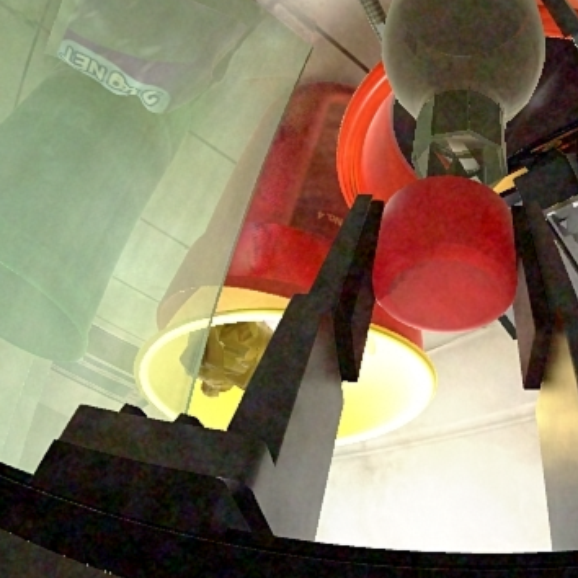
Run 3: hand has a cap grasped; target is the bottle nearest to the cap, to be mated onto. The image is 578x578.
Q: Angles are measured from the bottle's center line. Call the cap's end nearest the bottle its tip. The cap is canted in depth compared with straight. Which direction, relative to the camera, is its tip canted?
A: Away from the camera
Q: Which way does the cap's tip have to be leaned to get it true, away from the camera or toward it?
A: Toward
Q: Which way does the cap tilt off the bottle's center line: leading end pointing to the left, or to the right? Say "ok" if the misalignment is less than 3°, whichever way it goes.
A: ok
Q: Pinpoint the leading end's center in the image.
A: [447, 221]
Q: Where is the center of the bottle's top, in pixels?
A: [459, 167]
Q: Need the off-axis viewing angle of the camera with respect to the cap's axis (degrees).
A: 43
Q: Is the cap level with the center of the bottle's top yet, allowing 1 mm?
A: No
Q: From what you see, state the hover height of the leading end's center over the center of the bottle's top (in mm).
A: 19.5
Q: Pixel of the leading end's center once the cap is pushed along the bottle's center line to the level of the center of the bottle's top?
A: [449, 168]
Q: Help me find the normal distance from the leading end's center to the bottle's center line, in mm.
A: 2.7
